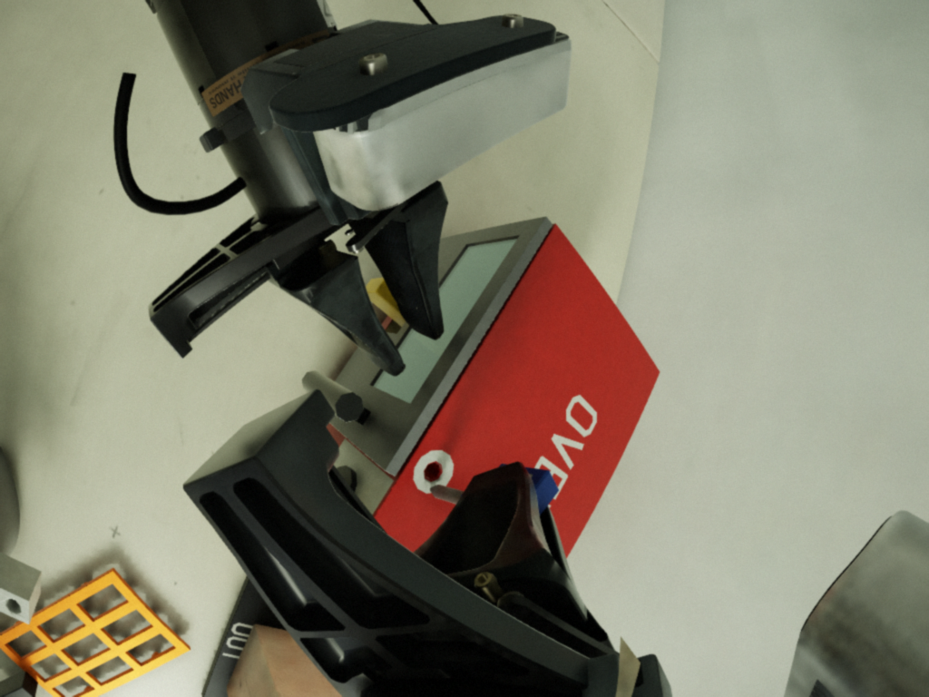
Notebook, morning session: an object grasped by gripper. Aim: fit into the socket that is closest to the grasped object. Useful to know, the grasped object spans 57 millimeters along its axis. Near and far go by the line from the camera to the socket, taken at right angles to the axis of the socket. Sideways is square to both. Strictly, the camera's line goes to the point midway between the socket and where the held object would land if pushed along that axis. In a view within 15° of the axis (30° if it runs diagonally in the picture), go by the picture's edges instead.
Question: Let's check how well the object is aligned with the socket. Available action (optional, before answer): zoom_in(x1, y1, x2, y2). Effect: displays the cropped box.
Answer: zoom_in(380, 440, 480, 540)
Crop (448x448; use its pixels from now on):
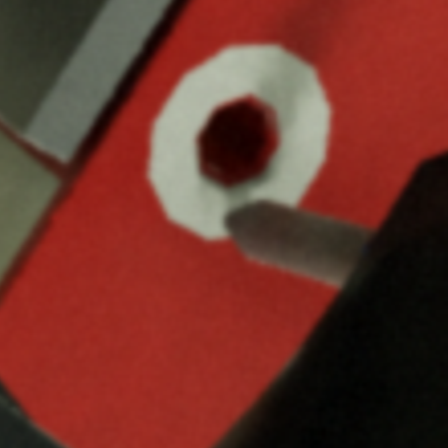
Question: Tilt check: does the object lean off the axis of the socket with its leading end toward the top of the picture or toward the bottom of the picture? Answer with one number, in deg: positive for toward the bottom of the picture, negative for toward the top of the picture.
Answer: 11.2
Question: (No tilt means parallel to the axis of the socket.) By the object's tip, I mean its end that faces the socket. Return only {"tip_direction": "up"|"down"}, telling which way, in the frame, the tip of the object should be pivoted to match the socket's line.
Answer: {"tip_direction": "up"}
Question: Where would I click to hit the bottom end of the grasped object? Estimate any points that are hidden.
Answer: (230, 220)
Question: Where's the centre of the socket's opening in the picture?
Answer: (241, 142)
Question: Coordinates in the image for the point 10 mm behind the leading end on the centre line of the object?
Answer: (291, 238)
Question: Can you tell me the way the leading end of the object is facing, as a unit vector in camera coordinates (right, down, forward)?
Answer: [-0.63, 0.09, 0.78]
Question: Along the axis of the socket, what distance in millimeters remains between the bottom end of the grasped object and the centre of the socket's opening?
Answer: 1 mm
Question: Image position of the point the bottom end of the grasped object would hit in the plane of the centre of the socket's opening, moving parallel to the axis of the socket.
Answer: (225, 216)
